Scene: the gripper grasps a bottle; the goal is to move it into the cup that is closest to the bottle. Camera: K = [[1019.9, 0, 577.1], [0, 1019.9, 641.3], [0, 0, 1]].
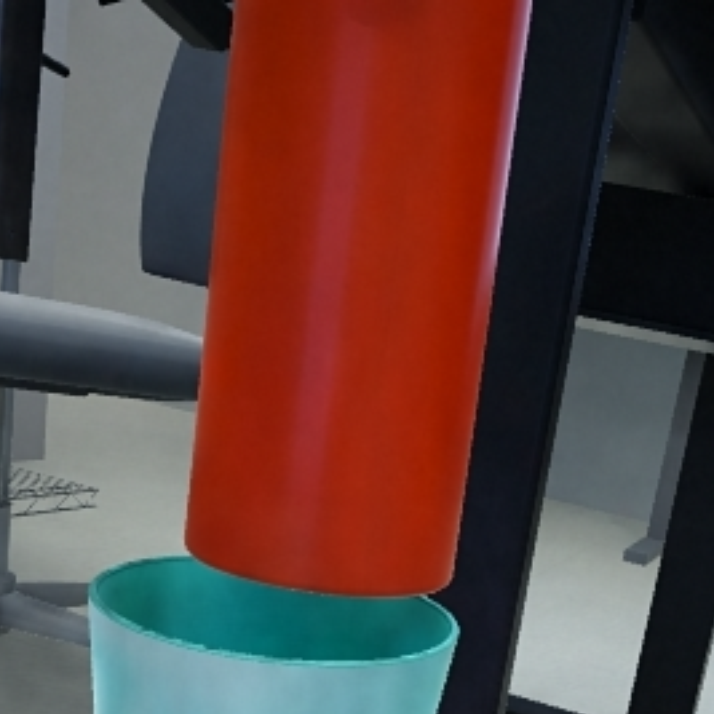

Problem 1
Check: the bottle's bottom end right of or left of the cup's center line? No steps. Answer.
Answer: right
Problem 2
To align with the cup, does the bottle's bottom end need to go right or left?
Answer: left
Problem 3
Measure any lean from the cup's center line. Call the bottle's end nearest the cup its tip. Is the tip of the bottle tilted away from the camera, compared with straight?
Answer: No
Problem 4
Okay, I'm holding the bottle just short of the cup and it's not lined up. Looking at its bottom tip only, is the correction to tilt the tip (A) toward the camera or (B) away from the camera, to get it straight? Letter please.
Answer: B
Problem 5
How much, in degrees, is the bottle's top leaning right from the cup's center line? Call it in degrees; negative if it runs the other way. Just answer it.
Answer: -0.3
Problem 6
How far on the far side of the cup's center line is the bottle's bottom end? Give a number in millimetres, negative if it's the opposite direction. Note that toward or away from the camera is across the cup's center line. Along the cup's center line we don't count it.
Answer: 0
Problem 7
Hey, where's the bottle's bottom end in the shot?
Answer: [321, 565]
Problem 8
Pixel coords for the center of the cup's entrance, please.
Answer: [283, 602]
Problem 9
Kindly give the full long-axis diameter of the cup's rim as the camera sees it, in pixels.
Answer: 357 px
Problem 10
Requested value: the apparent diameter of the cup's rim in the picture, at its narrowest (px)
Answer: 96 px
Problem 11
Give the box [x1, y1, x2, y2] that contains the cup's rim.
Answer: [97, 556, 451, 660]
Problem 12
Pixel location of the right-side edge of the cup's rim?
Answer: [451, 623]
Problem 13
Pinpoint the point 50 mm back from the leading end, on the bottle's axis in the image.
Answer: [369, 176]
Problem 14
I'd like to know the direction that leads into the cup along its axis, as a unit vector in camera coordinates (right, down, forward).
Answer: [-0.19, 0.94, 0.27]
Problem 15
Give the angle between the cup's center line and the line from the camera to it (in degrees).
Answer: 73.9 degrees
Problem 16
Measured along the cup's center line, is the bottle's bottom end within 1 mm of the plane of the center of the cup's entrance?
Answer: no
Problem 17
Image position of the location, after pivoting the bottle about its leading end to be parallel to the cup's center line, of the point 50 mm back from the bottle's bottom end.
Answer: [371, 175]
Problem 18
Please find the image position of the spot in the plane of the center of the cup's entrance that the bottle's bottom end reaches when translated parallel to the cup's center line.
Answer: [316, 606]
